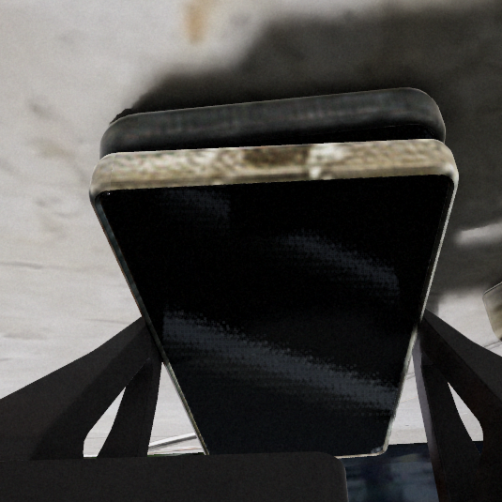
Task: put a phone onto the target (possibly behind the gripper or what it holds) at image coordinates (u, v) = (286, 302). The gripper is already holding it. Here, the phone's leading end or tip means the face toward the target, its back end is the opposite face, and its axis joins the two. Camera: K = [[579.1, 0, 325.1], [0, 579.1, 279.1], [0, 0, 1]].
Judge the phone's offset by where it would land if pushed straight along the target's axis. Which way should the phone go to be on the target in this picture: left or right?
right

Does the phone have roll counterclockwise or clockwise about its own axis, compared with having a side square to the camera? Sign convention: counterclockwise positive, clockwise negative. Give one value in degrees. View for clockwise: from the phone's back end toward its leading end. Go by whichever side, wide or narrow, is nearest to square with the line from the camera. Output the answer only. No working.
1

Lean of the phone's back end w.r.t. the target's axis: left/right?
left

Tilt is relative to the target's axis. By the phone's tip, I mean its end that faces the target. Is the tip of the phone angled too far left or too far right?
Too far right

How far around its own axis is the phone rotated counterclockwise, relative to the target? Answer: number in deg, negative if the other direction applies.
1

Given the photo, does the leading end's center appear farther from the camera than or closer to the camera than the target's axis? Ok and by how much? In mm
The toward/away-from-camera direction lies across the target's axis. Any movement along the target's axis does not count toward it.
5 mm closer

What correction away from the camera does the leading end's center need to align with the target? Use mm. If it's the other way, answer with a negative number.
5

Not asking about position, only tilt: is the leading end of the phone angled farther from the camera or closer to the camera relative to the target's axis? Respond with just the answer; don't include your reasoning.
farther

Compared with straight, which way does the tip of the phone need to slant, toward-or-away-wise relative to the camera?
Toward the camera

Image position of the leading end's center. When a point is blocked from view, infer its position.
x=290, y=342

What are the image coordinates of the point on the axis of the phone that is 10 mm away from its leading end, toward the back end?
x=291, y=369

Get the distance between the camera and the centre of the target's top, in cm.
20.2 cm

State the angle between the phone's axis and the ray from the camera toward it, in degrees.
60

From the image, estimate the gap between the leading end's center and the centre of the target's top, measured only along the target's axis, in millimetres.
17

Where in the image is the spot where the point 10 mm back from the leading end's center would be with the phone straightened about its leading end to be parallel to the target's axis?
x=294, y=370

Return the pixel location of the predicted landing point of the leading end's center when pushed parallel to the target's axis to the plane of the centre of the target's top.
x=283, y=297
